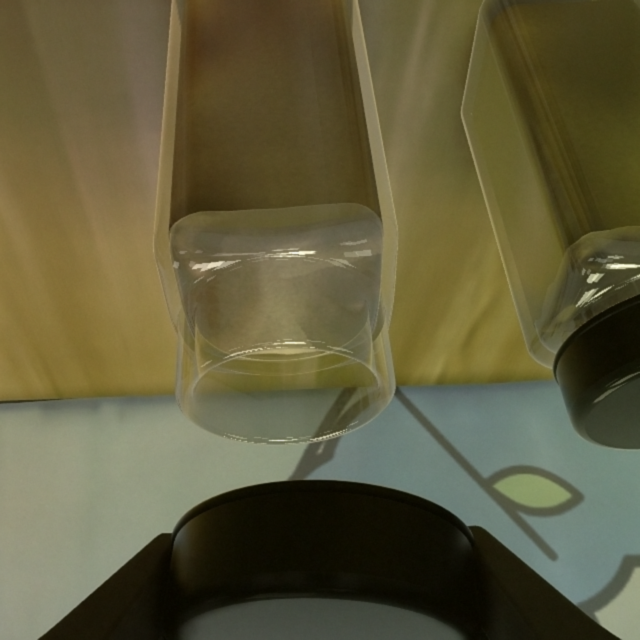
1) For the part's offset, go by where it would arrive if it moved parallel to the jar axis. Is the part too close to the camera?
Yes.
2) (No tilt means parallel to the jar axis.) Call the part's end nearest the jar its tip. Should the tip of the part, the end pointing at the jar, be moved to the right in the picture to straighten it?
No
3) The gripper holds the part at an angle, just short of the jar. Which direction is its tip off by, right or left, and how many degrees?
Right, 6 degrees
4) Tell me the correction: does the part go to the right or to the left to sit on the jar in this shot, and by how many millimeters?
To the left, 3.9 millimeters
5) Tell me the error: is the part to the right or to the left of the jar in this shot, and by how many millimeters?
To the right, 3.9 millimeters
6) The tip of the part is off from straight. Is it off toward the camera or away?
away
